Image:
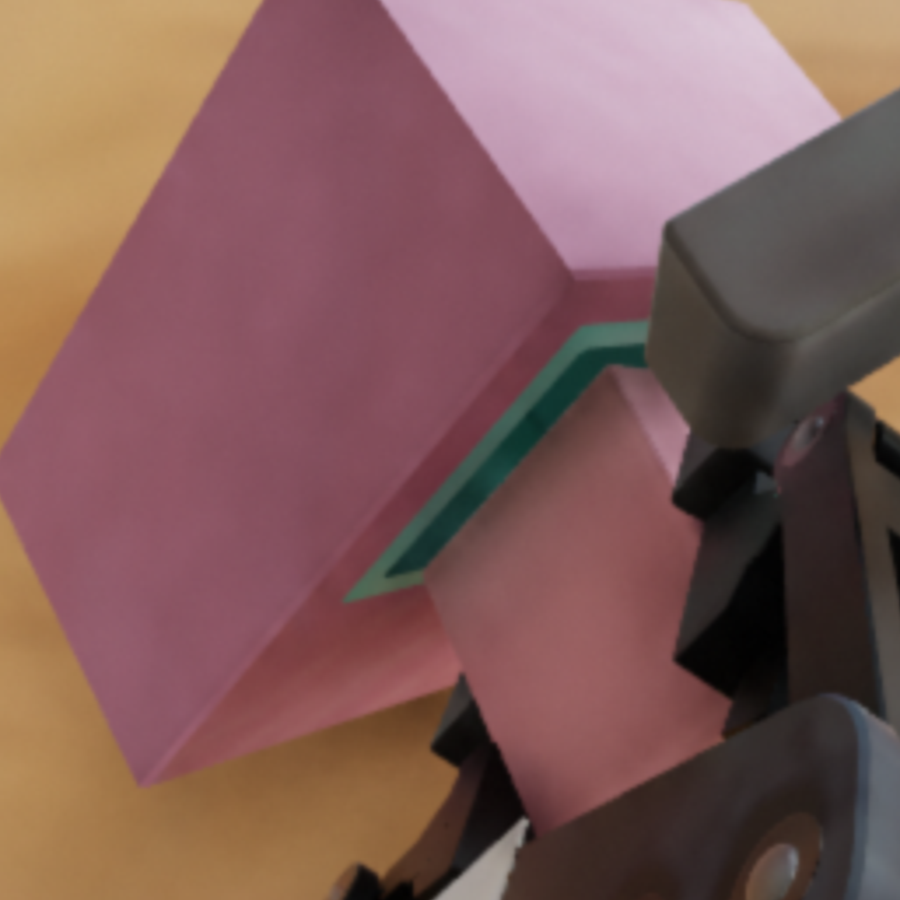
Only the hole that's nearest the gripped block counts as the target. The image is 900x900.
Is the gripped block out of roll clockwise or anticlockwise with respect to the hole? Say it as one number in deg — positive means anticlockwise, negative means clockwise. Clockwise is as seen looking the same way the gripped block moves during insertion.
-0.4
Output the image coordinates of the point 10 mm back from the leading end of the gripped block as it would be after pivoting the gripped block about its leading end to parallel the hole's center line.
[685, 564]
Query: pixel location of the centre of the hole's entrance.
[594, 450]
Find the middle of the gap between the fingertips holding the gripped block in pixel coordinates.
[676, 564]
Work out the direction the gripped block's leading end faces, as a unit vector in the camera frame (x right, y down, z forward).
[-0.41, -0.77, 0.49]
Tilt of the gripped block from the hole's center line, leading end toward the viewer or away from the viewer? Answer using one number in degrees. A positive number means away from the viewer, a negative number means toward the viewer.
+8.6
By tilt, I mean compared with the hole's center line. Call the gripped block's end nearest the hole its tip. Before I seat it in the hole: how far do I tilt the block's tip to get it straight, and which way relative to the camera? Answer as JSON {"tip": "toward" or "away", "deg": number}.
{"tip": "toward", "deg": 8.6}
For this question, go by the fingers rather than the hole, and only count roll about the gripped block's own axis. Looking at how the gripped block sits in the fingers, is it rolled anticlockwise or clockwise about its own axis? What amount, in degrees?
clockwise, 1.4°
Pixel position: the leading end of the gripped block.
[626, 476]
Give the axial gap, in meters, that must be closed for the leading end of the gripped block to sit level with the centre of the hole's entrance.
0.0030 m
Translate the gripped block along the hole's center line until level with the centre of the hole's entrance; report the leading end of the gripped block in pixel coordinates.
[608, 451]
